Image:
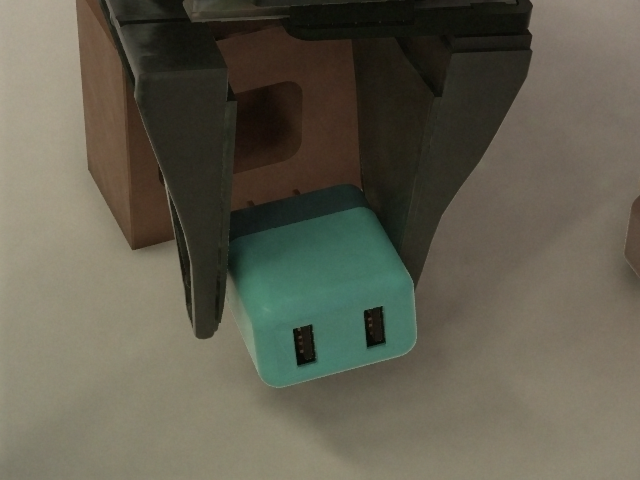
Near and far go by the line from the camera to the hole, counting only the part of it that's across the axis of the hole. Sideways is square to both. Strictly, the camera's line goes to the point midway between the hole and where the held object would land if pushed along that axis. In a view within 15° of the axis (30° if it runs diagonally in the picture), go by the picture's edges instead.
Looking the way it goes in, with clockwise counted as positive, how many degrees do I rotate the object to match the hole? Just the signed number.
+4
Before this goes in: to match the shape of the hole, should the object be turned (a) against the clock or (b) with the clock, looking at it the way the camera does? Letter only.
b
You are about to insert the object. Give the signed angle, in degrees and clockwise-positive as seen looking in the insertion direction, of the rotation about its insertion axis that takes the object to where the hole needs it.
+4°
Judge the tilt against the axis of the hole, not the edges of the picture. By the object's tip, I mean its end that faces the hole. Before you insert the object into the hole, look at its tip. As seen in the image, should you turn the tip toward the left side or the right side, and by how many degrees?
The left side, 4 degrees
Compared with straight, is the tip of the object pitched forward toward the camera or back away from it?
The tip is pitched back away from the camera.
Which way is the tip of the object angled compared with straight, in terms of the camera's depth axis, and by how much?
Away from the camera, 8°
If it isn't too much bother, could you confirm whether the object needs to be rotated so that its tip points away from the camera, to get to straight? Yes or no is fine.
No
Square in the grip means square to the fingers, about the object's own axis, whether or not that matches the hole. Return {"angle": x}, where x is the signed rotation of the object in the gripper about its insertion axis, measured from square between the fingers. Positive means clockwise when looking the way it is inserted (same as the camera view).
{"angle": -12}
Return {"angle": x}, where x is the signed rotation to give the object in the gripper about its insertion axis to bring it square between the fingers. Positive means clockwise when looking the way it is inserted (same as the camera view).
{"angle": 12}
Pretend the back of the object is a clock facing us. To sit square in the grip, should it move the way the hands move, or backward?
It should move the way the hands move, 12°.
